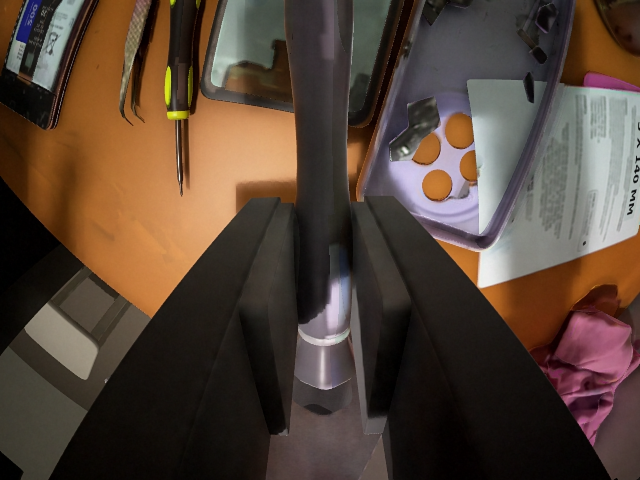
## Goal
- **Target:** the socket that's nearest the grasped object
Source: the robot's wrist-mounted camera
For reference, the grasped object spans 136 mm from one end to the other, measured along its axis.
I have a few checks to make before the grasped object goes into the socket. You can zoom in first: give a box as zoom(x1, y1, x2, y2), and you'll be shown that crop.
zoom(170, 110, 540, 480)
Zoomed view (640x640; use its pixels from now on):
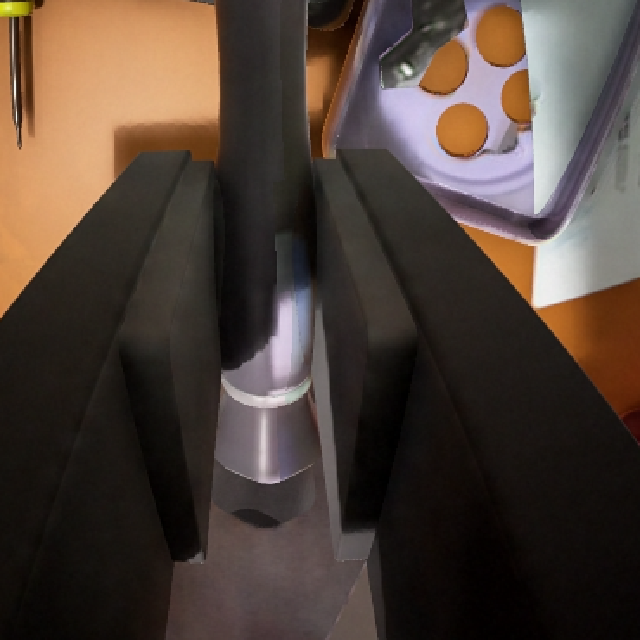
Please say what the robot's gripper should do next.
Swing the grasped object's rear end 7.5° right, pivoting on its leading end. Move the grasped object 0.5 mm away from the camera. Then slide it straight in.
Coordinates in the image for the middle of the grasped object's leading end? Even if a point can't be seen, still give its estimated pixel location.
(267, 444)
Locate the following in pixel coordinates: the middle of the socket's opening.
(262, 480)
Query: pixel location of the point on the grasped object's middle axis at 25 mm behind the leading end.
(266, 319)
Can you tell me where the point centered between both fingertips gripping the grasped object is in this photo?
(265, 255)
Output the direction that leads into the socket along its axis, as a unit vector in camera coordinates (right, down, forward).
[-0.11, 0.89, 0.45]
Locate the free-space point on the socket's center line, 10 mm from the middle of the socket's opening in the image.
(269, 446)
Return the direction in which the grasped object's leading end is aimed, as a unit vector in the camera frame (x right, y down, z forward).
[0.02, 0.91, 0.41]
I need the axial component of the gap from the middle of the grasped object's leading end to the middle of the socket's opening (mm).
11.0
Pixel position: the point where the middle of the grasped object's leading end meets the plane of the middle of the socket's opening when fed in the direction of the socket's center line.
(260, 482)
